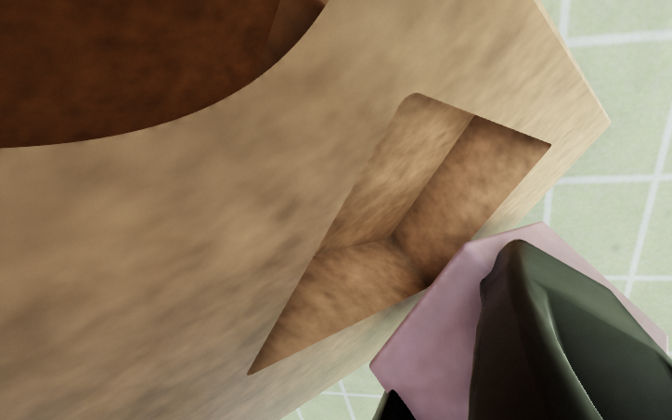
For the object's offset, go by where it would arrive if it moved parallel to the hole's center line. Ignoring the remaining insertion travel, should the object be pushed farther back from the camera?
No.
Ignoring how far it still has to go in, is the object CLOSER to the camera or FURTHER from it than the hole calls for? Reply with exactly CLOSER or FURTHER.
FURTHER
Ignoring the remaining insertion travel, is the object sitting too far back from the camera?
Yes.
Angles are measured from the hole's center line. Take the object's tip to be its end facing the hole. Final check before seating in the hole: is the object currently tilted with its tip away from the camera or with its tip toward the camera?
It is tilted with its tip 3° away from the camera.
